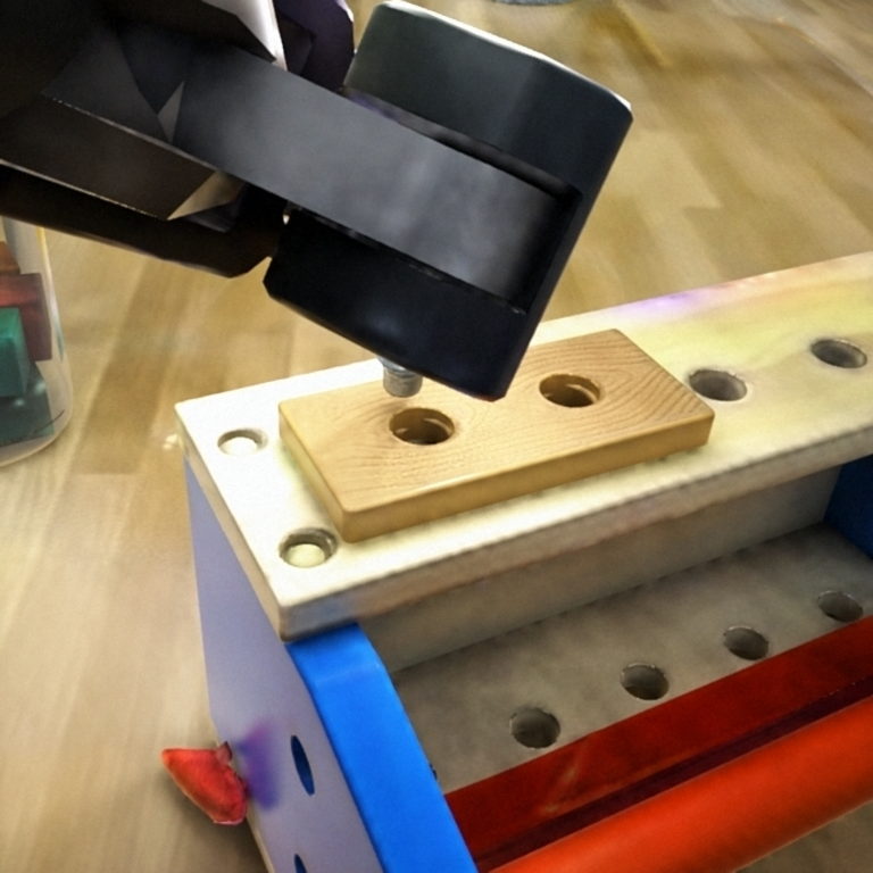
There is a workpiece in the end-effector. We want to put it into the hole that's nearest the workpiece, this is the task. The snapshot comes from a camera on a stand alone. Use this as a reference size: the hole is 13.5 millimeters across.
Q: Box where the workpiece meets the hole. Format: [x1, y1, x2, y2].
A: [330, 340, 490, 500]
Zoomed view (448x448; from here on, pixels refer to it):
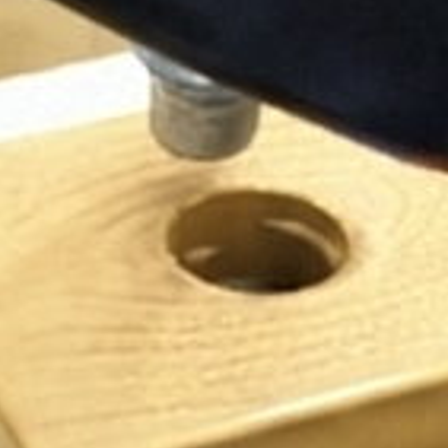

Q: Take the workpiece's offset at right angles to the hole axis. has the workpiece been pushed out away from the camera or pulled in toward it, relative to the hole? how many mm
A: pushed out away from the camera, 7.0 mm

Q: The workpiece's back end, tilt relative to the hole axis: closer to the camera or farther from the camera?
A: closer

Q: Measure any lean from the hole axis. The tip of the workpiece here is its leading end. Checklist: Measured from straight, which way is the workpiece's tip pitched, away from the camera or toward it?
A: The tip is pitched 6° away from the camera.

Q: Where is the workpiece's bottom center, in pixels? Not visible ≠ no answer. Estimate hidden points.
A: x=203, y=130

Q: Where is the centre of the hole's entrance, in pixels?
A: x=258, y=238

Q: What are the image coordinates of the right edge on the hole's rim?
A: x=350, y=243

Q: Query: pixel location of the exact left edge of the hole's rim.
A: x=167, y=233

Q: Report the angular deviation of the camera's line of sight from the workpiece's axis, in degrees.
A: 51°

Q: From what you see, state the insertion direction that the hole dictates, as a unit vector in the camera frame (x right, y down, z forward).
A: [-0.06, 0.81, 0.59]

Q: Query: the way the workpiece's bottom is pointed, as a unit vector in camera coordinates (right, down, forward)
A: [-0.06, 0.74, 0.67]

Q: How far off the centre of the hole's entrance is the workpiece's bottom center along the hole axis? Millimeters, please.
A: 4.7 mm

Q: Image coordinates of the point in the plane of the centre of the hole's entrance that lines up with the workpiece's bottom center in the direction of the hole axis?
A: x=201, y=182

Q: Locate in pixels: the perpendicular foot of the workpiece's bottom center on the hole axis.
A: x=261, y=186
